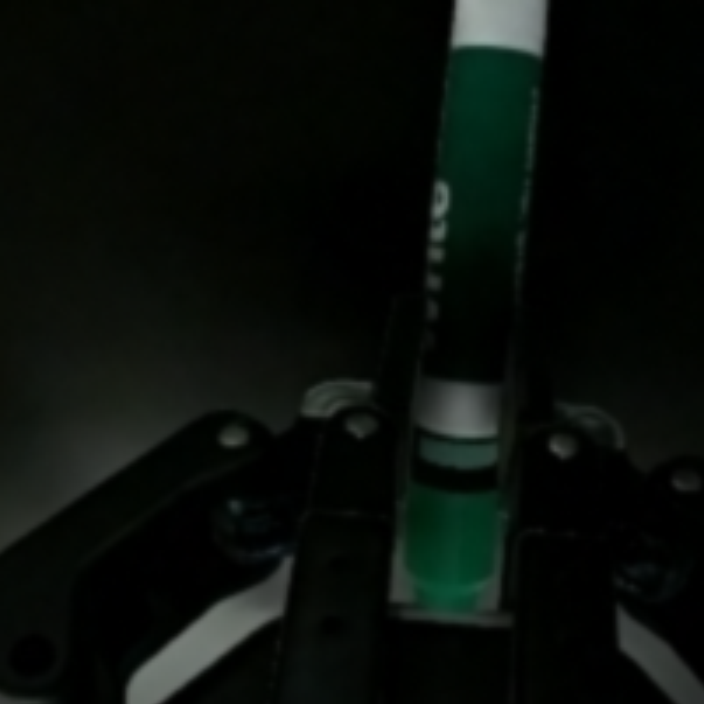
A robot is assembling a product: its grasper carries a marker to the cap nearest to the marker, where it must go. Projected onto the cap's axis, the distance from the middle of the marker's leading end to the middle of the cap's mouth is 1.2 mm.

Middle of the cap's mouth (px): (456, 476)
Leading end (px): (455, 472)
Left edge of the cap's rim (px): (414, 472)
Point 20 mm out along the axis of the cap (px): (464, 383)
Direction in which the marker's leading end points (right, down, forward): [-0.10, 0.98, 0.14]
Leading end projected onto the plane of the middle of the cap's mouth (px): (455, 477)

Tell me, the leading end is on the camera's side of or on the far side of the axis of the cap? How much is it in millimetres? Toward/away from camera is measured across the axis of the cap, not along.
Hard to tell from this view: probably between 6.0 mm to the camera's side and 4.0 mm to the far side. A closer look or another angle would help.
